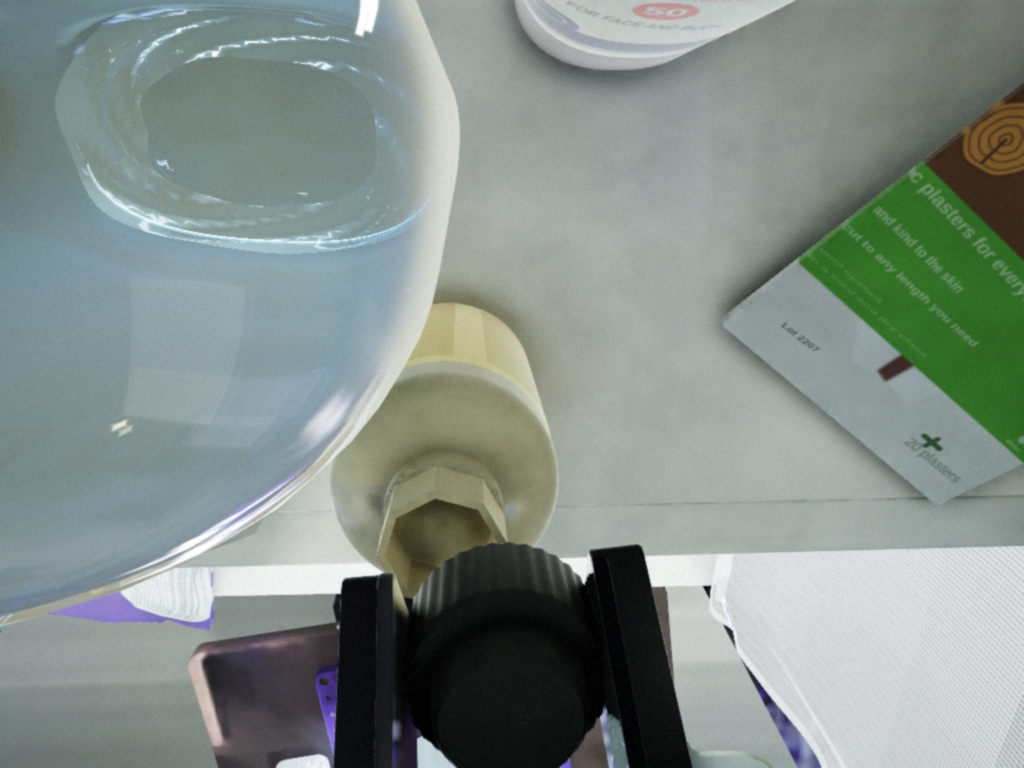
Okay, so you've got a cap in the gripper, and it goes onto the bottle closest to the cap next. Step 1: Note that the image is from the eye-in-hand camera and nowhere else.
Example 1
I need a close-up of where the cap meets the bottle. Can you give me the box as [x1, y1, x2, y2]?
[260, 418, 610, 768]
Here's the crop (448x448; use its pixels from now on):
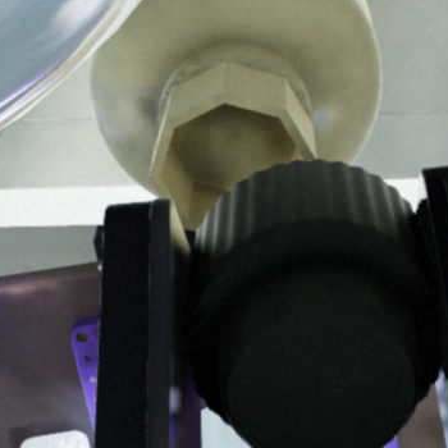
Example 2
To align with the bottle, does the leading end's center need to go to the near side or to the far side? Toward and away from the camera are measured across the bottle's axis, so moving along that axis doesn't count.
near side
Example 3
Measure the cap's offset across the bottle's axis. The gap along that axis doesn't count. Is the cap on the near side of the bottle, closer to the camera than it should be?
No
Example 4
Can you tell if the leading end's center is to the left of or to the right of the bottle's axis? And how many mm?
right, 9.3 mm
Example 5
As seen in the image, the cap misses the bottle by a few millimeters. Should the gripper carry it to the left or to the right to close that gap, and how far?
To the left, 9.3 mm
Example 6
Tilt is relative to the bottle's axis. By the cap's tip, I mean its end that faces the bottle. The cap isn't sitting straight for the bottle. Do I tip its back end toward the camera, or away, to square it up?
Away
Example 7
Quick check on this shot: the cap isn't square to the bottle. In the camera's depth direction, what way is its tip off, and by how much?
Away from the camera, 2°
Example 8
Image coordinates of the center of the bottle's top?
(232, 169)
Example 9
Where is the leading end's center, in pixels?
(310, 267)
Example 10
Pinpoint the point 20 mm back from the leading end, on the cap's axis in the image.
(320, 387)
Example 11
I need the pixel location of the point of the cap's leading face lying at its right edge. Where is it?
(430, 263)
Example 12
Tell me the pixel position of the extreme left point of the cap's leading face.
(188, 270)
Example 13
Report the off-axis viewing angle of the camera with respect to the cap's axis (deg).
33°
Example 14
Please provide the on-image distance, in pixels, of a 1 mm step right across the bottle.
7.6
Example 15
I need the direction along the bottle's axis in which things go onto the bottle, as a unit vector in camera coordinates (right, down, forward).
[-0.06, -0.29, 0.95]
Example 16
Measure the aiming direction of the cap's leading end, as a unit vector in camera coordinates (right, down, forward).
[-0.06, -0.26, 0.96]
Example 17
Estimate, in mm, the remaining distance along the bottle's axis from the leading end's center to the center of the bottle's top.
21.1 mm
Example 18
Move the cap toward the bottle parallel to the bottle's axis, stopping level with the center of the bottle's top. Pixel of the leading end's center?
(302, 173)
